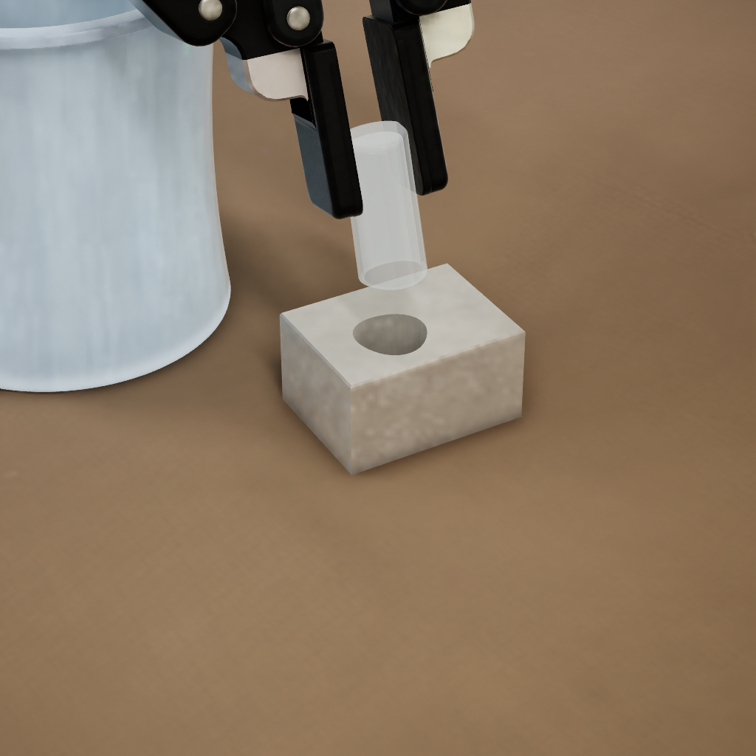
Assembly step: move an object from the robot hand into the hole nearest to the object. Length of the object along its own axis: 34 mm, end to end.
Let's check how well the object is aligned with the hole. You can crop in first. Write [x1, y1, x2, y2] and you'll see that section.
[170, 90, 560, 480]
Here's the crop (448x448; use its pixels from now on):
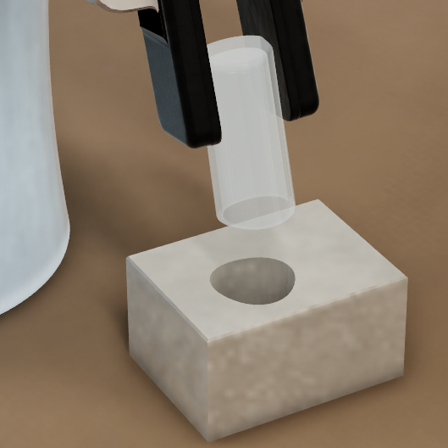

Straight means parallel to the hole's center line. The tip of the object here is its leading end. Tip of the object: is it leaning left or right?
Right.

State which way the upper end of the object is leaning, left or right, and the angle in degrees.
Left, 7.3 degrees

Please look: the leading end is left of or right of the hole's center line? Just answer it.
Right

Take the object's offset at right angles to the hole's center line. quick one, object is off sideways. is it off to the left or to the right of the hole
to the right

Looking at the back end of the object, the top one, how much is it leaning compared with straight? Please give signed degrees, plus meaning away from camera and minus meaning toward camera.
+5.7°

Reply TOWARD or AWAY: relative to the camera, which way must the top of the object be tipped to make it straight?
TOWARD
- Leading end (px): [257, 212]
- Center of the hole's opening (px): [254, 280]
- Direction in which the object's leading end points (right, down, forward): [0.13, 0.87, 0.48]
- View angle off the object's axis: 64.2°
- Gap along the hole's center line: 16.0 mm
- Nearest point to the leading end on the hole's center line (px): [254, 211]
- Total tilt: 9.2°
